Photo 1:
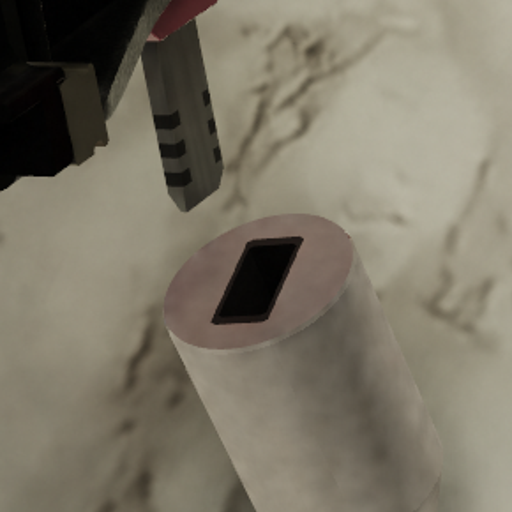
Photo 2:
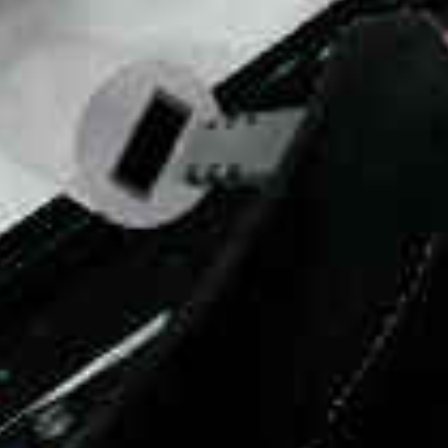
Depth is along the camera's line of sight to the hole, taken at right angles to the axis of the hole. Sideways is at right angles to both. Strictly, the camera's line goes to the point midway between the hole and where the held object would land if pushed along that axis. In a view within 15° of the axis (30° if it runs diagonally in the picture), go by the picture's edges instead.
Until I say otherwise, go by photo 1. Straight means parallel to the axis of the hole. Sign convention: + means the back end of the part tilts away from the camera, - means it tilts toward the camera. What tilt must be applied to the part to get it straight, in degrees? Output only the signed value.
-13
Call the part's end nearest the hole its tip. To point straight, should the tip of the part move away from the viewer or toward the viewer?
away
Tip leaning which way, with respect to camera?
Toward the camera.
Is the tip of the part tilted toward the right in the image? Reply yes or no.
no
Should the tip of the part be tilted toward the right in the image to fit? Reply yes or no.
yes
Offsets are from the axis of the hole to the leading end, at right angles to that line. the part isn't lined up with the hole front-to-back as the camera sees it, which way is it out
back, away from the camera
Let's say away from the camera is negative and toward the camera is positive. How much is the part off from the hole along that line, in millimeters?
-2 mm
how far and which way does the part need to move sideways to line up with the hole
2 mm right
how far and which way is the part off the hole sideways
2 mm left
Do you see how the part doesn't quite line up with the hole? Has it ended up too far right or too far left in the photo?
It's ended up too far left.
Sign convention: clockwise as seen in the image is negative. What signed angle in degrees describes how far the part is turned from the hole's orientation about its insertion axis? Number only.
-8
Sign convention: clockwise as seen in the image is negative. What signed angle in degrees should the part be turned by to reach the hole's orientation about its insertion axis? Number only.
8
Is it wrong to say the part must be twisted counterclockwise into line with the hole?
No
